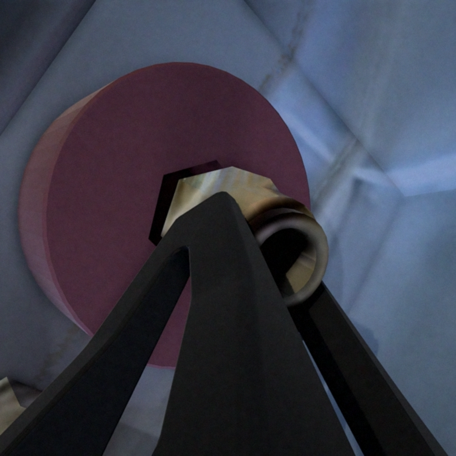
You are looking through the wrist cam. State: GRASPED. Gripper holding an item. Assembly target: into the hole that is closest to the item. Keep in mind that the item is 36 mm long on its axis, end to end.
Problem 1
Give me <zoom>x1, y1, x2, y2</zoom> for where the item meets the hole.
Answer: <zoom>100, 100, 380, 380</zoom>
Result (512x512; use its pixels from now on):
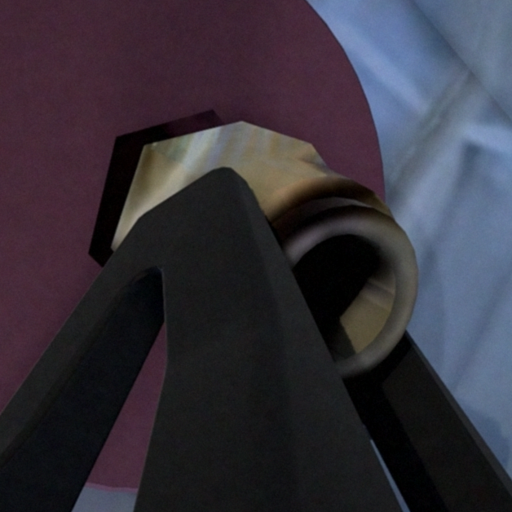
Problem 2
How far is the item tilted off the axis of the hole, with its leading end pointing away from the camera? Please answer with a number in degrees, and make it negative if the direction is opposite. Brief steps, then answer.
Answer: Leading end at (208, 219)
30 mm back along its center line: (313, 283)
If it were straight, that would be at (347, 232)
The difference has a component of 24.3 px toward the camera
At about 6.56 px/mm, that's 24.3 / 6.56 = 3.7 mm
Its tail end leans asin(3.7 / 30) = 7° that way, so its leading end points away from the camera
=> 7
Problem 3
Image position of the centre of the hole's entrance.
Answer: (188, 217)
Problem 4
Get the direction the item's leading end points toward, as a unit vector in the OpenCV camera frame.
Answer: [-0.43, -0.26, 0.87]
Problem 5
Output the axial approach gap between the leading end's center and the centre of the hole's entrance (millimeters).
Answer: 6.0 mm
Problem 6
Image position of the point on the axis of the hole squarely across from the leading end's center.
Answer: (209, 219)
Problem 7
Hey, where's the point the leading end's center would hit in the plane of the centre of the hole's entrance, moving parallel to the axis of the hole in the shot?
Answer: (186, 217)
